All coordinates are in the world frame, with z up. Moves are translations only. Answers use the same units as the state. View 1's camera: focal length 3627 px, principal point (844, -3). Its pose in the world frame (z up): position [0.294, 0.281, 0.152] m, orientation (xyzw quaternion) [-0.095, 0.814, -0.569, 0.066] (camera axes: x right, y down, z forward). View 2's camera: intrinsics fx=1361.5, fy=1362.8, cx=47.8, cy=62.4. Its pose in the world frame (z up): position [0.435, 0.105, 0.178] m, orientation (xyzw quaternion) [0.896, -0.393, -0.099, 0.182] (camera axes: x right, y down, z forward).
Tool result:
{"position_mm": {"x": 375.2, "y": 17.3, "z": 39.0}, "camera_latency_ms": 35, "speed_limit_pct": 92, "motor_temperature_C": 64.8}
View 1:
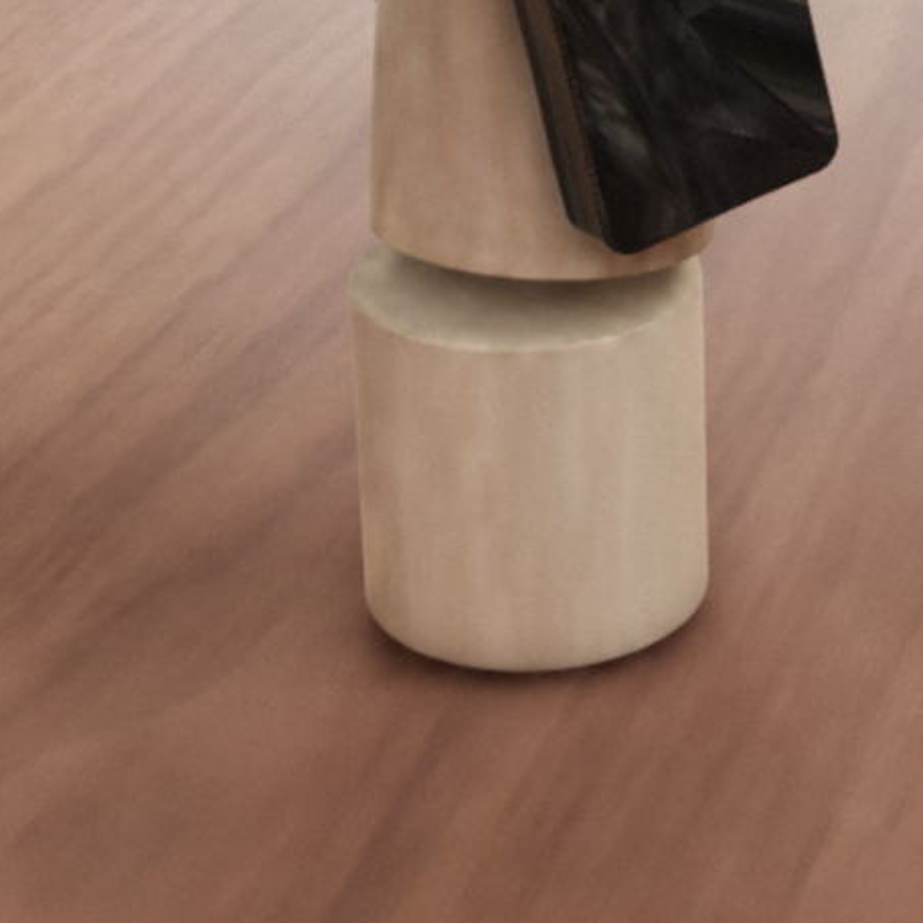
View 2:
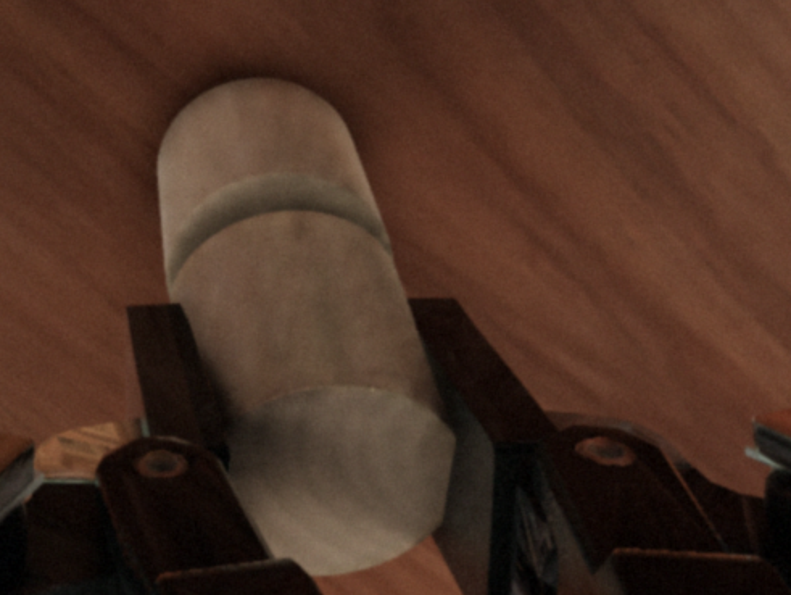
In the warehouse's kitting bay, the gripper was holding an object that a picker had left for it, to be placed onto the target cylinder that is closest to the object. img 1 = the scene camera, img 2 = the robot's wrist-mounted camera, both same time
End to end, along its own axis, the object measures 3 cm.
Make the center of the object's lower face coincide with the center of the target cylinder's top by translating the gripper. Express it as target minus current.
{"x": 1.1, "y": 1.2, "z": -3.8}
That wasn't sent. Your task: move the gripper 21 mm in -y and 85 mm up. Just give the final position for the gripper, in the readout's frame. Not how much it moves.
{"x": 375.2, "y": -3.7, "z": 124.0}
